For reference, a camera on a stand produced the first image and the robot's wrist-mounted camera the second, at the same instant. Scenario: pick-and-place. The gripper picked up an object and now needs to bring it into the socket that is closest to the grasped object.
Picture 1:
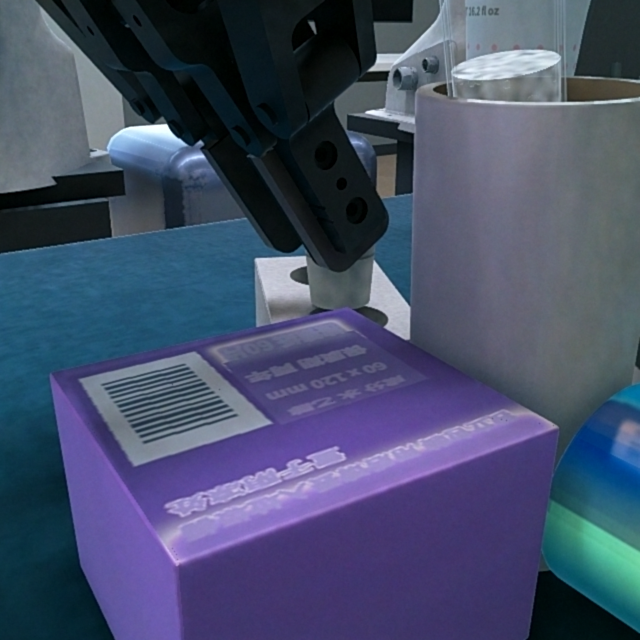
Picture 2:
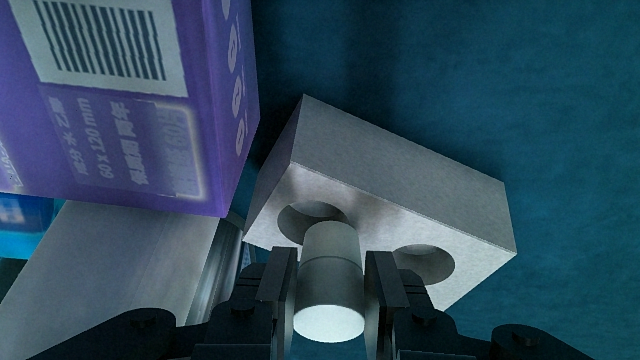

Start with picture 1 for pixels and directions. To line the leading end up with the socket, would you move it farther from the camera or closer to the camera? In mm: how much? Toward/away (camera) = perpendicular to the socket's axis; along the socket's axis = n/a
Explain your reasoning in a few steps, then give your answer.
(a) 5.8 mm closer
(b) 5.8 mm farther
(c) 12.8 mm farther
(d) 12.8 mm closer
Picture 1: leading end at x=340, y=301, socket at x=347, y=318
Picture 2: leading end at x=331, y=237, socket at x=313, y=225
Let g be the gap along the axis, d the offset away from picture 1's camera, and s the offset to the right in picture 1
s ≈ -2.1 mm
In picture 1 it looks 4.7 mm out along the axis: 0.93 g + 0.37 d = 4.7
In picture 2 it looks 6.1 mm across the axis (right is positive): 0.86 d - 0.51 s = 6.1
Solving: g = 2.7 mm, d = 5.8 mm
Answer: a

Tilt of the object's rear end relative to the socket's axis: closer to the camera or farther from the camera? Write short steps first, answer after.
Leading end at x=340, y=301
10 mm back along its center line: x=340, y=267
If it were straight, that would be at x=340, y=267
The difference has a component of 0.6 px farther from the camera
At about 1.1 px/mm, that's 0.6 / 1.1 = 0.5 mm
Its rear end leans asin(0.5 / 10) = 3° that way, so its leading end points closer to the camera
Answer: farther

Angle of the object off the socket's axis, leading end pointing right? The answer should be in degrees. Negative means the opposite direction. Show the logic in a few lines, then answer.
Leading end at x=340, y=301
10 mm back along its center line: x=340, y=267
If it were straight, that would be at x=340, y=267
The difference has a component of 0.8 px left
At about 3.6 px/mm, that's 0.8 / 3.6 = 0.2 mm
Its rear end leans asin(0.2 / 10) = 1° that way, so its leading end points right
Answer: 1

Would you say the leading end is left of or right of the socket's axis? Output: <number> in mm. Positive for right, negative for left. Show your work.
Leading end at x=340, y=301, socket at x=347, y=318
Gap along the axis ≈ 2.8 mm
Pushed straight in, it lands at x=340, y=310
Its miss has a component of 7.3 px left
Scale that way ≈ 3.57 px/mm
Offset = 7.3 / 3.57 = 2.0 mm
Answer: -2.0

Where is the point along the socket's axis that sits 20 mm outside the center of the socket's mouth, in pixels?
x=348, y=248

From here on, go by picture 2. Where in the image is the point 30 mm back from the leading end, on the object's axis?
x=328, y=325

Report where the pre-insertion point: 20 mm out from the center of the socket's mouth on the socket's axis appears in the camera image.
x=305, y=278

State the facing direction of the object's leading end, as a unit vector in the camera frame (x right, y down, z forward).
[0.04, -0.72, 0.69]

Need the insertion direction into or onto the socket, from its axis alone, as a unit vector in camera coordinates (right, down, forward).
[0.10, -0.71, 0.70]

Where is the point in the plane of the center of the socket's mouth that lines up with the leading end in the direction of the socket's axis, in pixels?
x=332, y=230

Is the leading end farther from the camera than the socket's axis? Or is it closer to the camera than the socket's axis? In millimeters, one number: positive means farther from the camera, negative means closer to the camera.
1.4

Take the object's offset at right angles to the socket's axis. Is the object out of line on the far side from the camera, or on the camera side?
On the far side from the camera, 1.4 mm.
